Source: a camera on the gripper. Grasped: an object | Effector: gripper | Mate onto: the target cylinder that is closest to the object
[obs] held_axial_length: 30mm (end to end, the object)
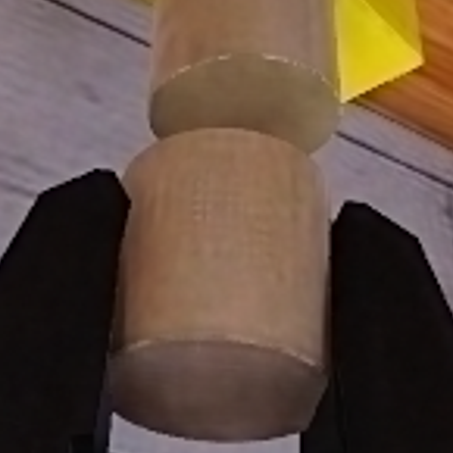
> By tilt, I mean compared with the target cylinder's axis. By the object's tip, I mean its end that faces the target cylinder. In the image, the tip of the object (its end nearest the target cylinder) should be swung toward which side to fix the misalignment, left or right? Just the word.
left
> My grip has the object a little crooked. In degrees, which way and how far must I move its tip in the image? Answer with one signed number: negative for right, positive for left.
2°
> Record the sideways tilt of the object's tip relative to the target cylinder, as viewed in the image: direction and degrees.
Right, 2°
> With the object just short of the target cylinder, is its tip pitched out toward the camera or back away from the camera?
Back away from the camera
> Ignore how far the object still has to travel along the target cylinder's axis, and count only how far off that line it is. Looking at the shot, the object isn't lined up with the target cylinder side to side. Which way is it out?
Left
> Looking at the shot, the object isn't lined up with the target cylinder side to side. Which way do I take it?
Right
